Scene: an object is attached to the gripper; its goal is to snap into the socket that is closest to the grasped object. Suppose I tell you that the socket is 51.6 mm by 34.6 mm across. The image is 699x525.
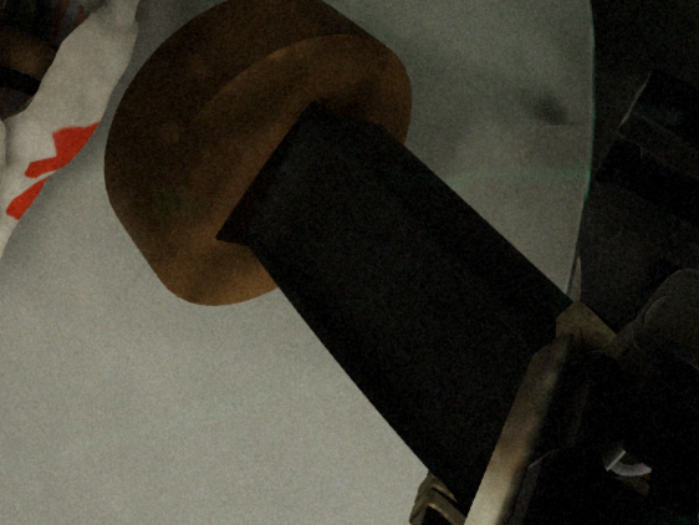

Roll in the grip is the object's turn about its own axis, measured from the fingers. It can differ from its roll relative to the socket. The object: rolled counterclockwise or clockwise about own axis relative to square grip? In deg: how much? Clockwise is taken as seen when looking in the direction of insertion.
4 degrees counterclockwise
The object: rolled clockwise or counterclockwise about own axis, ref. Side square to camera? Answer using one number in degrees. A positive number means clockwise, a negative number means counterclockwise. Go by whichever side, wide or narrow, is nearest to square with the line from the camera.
-29
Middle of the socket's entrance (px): (292, 182)
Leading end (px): (307, 175)
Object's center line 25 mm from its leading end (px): (350, 223)
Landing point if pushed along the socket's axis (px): (303, 172)
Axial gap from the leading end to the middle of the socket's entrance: 2.1 mm
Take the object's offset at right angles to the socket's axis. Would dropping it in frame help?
Yes
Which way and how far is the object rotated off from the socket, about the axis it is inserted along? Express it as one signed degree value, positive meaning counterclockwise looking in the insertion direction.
+15°
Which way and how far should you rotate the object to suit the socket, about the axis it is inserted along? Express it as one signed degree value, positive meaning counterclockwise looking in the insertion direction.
-15°
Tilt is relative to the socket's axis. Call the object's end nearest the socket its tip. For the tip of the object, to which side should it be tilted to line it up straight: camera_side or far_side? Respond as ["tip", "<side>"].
["tip", "camera_side"]
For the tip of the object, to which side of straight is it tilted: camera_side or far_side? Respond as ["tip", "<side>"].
["tip", "far_side"]
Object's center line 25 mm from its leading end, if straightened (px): (356, 223)
